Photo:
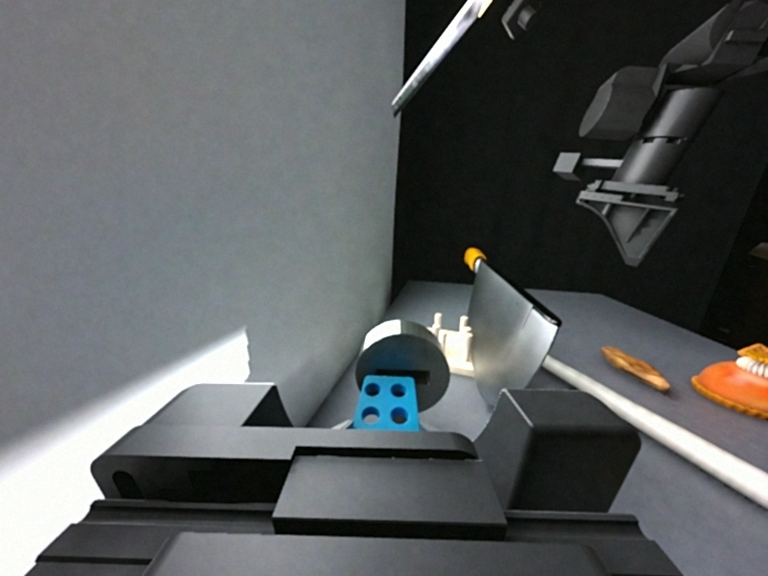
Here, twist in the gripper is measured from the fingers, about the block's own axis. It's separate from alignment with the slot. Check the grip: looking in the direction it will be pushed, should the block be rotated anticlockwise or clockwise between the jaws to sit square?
It should be rotated clockwise between the jaws.
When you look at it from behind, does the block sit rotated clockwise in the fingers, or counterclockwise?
counterclockwise
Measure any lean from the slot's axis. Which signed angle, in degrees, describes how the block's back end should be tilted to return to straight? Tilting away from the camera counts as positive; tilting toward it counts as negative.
-10°
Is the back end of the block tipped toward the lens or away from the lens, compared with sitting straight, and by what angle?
Away from the lens, 10°
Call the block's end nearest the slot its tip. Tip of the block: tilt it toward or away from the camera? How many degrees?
Away, 10°
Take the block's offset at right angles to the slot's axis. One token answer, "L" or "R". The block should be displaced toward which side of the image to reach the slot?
R
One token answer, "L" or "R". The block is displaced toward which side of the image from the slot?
L
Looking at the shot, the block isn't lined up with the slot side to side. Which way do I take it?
Right
